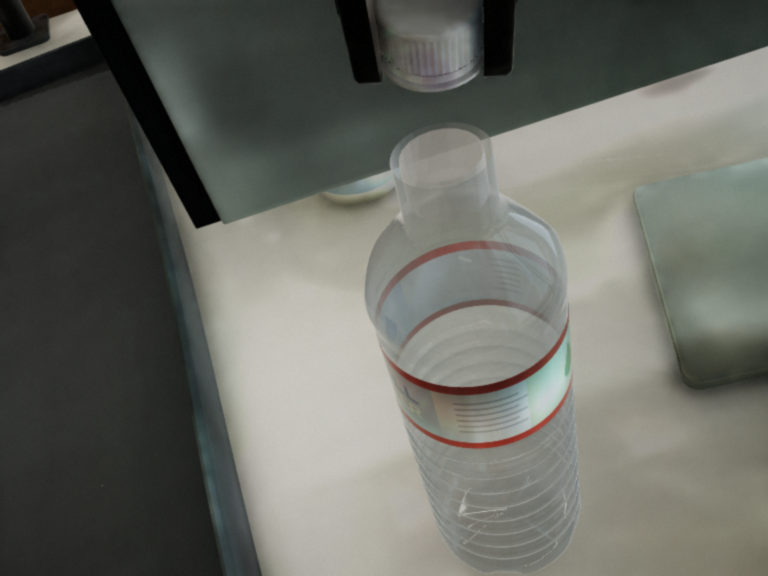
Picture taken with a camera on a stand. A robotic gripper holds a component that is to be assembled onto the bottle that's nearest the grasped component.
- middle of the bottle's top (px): (440, 154)
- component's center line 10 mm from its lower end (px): (430, 19)
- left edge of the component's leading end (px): (377, 60)
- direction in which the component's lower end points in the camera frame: [0.11, 0.51, 0.85]

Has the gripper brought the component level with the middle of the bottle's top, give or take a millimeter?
no
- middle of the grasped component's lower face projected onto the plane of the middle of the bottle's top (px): (448, 135)

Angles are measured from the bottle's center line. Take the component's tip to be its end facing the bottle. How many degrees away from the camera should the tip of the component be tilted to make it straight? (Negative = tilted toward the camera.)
-13°

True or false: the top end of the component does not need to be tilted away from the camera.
False

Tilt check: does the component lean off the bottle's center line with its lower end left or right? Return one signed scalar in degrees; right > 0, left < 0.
-4

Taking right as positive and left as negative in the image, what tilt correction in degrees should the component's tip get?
4°

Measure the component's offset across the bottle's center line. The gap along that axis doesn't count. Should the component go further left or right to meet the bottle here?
left

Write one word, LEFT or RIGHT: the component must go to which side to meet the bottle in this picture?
LEFT

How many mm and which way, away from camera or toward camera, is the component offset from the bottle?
7.2 mm away from the camera.
